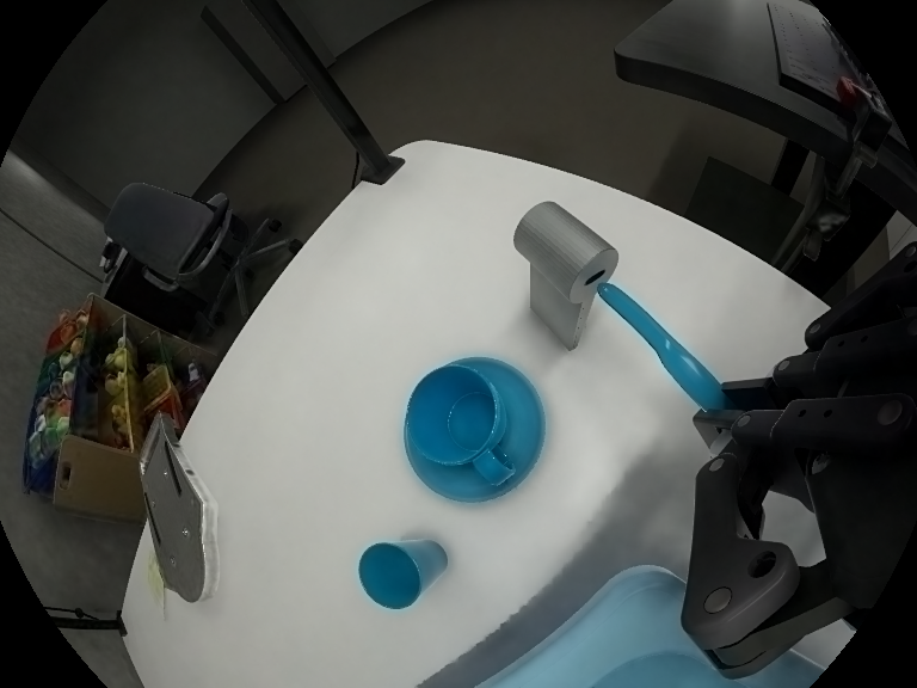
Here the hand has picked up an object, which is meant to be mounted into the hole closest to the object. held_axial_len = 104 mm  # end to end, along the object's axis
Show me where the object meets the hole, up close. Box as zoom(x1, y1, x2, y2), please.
zoom(550, 240, 670, 360)
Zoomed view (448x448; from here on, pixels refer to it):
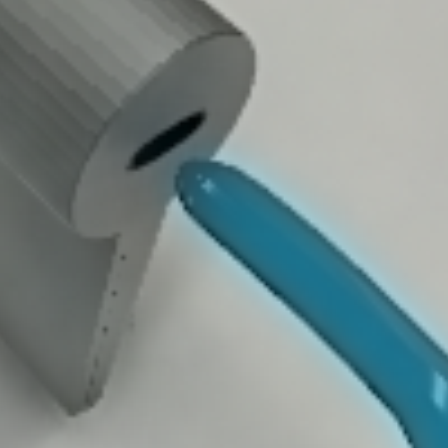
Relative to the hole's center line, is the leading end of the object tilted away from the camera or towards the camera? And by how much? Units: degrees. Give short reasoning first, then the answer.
If it were straight, the object would be seen about 69° from end-on
It's seen about 62° from end-on
Its tail end leans 69 - 62 = 7° towards the camera, so its leading end points away from the camera
Answer: away, 7°
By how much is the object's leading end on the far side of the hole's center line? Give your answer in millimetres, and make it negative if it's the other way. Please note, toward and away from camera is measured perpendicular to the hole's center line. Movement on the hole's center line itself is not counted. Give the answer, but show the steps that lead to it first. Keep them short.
Leading end at (185, 166), hole at (168, 140)
Gap along the axis ≈ 3.7 mm
Pushed straight in, it lands at (166, 148)
Its miss has a component of 4.4 px away from the camera
Scale that way ≈ 2.78 px/mm
Offset = 4.4 / 2.78 = 1.6 mm
Answer: 1.6
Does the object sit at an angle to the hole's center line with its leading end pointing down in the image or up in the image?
down
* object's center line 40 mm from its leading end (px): (398, 360)
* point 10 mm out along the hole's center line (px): (219, 188)
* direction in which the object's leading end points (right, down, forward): [-0.45, -0.66, 0.60]
